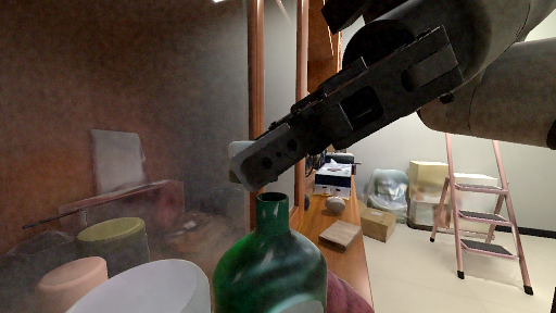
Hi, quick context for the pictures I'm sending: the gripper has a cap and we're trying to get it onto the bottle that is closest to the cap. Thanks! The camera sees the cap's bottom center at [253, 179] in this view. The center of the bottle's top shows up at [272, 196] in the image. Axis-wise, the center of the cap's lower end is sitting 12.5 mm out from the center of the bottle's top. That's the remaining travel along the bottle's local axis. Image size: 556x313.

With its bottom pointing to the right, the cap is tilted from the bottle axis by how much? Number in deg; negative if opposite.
-1

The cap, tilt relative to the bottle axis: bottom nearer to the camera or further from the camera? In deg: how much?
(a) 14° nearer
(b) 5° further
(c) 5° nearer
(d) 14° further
c

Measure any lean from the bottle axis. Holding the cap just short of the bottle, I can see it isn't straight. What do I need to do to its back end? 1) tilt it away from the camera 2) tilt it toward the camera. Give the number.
2

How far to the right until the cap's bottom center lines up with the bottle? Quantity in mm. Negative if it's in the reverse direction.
12

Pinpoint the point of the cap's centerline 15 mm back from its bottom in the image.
[253, 156]

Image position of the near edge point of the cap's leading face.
[252, 183]

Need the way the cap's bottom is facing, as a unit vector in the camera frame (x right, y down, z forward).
[-0.01, 1.00, 0.03]

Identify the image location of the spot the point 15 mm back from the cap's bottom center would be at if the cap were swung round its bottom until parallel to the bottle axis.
[253, 156]
